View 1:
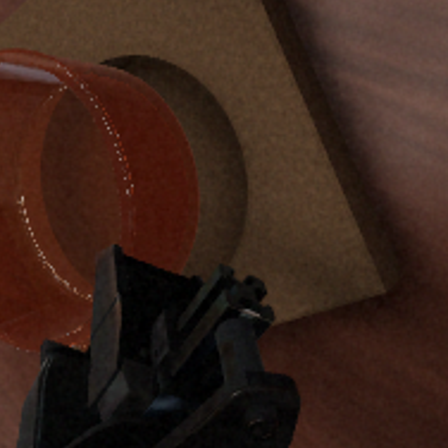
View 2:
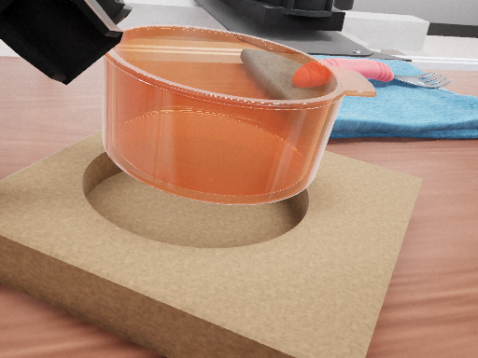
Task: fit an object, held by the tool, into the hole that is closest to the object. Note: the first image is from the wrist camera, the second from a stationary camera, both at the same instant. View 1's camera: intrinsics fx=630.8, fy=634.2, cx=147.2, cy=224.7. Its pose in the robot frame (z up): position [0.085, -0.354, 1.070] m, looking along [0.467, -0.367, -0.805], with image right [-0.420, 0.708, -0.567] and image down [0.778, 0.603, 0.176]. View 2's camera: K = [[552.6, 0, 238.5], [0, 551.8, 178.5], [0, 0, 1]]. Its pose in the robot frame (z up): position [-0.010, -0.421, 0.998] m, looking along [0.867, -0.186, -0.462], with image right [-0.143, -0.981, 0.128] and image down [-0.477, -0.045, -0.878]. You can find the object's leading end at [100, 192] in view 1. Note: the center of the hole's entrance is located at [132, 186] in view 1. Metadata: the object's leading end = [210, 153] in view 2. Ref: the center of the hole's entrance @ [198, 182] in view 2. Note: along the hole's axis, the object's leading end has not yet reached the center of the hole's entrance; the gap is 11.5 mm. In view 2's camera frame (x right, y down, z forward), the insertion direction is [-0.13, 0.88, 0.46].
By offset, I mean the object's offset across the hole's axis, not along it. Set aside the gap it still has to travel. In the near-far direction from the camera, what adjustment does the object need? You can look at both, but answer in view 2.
Move it nearer the camera.
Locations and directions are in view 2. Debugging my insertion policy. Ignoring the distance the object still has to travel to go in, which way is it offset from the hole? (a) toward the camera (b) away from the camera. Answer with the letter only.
b
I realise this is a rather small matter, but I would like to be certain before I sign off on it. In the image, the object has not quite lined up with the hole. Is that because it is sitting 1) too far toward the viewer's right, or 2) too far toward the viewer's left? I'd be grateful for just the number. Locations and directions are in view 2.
1
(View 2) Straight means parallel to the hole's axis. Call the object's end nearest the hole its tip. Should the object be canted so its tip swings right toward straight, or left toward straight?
Right
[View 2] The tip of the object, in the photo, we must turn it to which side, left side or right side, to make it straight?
right
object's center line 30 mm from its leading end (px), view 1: [33, 202]
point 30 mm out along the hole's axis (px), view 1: [75, 199]
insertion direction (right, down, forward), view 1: [0.57, -0.18, 0.80]
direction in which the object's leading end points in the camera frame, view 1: [0.60, -0.14, 0.78]
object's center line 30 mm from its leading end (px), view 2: [223, 78]
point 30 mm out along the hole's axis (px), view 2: [205, 110]
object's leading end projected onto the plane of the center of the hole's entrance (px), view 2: [207, 179]
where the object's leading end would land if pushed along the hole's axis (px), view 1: [120, 187]
